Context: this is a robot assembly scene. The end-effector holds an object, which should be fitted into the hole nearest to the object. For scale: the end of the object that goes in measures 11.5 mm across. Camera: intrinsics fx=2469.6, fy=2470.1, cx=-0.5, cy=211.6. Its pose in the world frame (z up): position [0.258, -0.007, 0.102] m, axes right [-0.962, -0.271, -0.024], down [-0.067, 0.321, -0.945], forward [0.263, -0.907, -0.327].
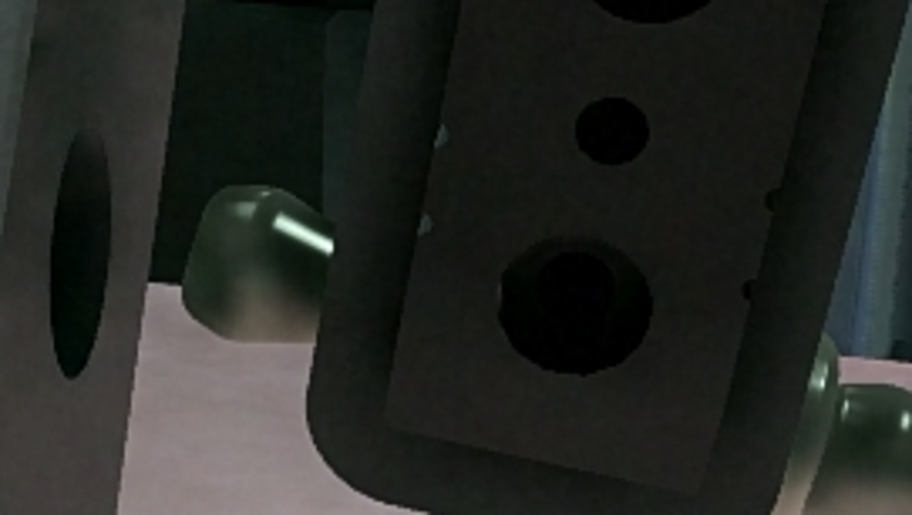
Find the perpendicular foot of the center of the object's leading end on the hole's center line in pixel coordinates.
(188, 259)
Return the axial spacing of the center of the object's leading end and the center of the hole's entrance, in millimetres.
6 mm
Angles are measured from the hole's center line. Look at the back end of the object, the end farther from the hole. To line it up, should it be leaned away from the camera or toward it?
Toward it
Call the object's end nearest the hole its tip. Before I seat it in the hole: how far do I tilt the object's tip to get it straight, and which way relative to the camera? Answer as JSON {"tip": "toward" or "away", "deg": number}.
{"tip": "away", "deg": 5.8}
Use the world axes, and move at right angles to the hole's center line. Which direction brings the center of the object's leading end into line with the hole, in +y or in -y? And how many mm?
+y, 2 mm
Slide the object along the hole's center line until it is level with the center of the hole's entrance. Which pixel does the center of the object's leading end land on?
(90, 239)
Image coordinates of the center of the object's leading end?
(195, 247)
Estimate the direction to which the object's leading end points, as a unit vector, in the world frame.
[0.97, 0.02, 0.24]
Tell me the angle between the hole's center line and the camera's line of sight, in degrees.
76.7°
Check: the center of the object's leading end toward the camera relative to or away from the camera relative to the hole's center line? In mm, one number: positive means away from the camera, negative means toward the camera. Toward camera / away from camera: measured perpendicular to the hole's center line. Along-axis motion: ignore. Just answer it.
2
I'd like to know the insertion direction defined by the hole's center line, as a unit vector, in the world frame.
[1.00, 0.00, 0.00]
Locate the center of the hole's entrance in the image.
(81, 251)
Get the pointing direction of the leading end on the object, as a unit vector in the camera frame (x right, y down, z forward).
[-0.94, -0.29, 0.16]
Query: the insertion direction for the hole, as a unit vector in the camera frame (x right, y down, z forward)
[-0.96, -0.07, 0.26]
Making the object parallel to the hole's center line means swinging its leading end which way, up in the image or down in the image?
Down
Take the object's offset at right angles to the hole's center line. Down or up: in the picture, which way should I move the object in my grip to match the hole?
down
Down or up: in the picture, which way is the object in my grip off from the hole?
up
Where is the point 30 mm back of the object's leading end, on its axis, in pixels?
(767, 420)
